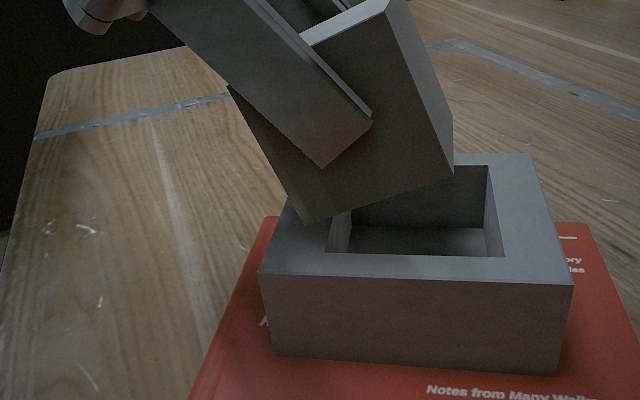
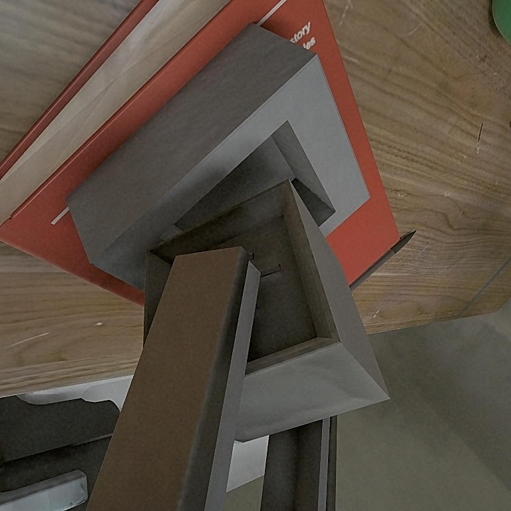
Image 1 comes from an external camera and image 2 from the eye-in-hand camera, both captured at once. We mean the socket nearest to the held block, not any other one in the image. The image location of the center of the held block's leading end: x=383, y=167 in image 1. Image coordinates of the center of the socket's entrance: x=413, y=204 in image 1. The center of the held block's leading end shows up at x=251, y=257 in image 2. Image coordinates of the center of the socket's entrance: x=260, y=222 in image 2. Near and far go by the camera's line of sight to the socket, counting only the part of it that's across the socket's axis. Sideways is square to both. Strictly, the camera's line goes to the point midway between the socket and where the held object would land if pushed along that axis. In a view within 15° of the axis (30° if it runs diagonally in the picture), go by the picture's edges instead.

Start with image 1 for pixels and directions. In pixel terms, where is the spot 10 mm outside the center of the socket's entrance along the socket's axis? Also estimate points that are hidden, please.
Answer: x=413, y=182
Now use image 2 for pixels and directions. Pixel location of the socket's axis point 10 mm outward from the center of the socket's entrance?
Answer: x=273, y=236
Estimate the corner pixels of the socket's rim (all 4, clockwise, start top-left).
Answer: x=159, y=237, x=287, y=119, x=336, y=211, x=240, y=296
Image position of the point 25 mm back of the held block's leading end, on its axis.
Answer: x=263, y=316
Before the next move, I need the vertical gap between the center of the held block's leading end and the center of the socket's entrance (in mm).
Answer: 13.9
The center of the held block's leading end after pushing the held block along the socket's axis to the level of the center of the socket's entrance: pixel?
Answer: x=234, y=236
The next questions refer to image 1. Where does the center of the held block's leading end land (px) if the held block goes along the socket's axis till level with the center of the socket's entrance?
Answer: x=384, y=198
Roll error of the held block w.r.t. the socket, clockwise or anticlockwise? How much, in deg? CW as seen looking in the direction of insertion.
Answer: 1° clockwise
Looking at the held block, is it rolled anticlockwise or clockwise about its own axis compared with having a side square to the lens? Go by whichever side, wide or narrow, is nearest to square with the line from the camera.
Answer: clockwise
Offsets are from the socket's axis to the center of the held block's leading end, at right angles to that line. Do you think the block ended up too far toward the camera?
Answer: No
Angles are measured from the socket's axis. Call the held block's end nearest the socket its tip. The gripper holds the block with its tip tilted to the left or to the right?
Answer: The tip is tilted to the right.
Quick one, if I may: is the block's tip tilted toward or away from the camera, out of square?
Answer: Toward
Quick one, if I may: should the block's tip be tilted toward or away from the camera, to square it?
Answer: Away
